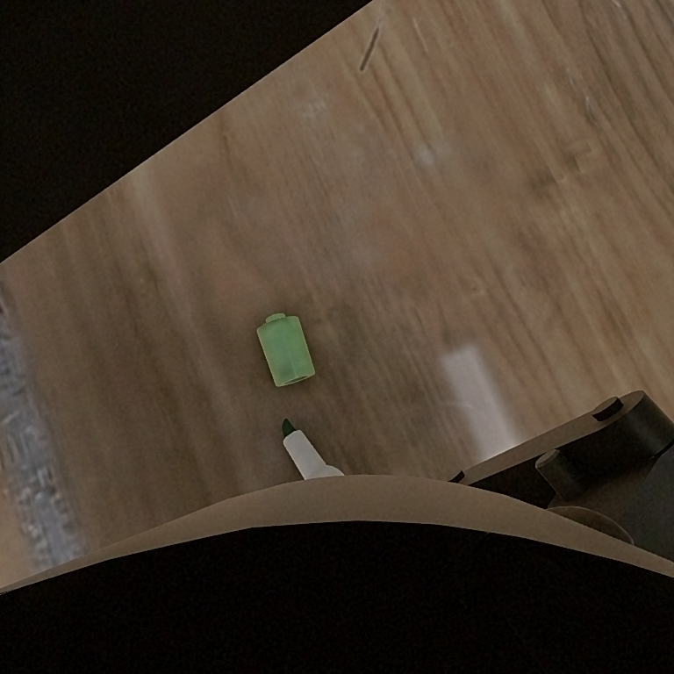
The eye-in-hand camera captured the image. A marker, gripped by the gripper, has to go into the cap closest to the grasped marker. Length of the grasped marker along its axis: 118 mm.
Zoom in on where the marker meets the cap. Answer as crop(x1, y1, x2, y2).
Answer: crop(160, 320, 340, 500)
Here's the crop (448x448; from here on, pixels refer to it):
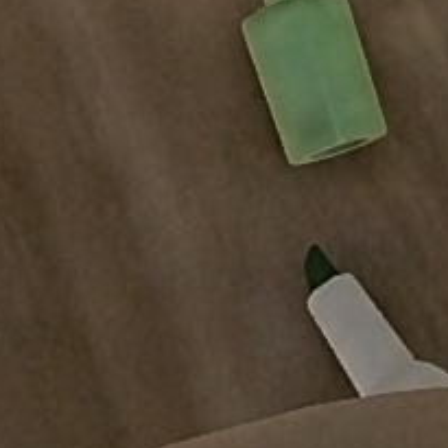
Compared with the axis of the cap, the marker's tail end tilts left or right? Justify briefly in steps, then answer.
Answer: Leading end at x=308, y=249
20 mm back along its center line: x=382, y=359
If it were straight, that would be at x=350, y=378
The difference has a component of 36.7 px right
At about 6.9 px/mm, that's 36.7 / 6.9 = 5.3 mm
Its tail end leans asin(5.3 / 20) = 15° that way, so its leading end points left
Answer: Right
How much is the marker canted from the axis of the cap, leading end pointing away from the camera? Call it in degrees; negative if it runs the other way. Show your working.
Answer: If it were straight, the marker would be seen about 88° from end-on
It's seen about 72° from end-on
Its tail end leans 88 - 72 = 16° closer to the camera, so its leading end points farther from the camera
Answer: +16
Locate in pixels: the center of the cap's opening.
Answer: x=339, y=148
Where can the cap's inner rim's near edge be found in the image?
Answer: x=339, y=145
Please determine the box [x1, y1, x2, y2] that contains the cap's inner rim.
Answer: [309, 138, 369, 159]
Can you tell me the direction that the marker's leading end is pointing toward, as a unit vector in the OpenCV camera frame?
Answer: [-0.57, -0.73, 0.37]
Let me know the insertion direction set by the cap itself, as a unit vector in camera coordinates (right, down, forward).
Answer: [-0.33, -0.93, 0.16]
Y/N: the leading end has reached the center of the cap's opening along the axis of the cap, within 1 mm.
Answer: No
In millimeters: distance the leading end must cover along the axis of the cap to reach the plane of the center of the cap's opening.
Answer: 13.0 mm
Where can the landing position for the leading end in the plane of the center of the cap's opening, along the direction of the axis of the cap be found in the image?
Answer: x=282, y=167
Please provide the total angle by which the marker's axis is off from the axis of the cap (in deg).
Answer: 22
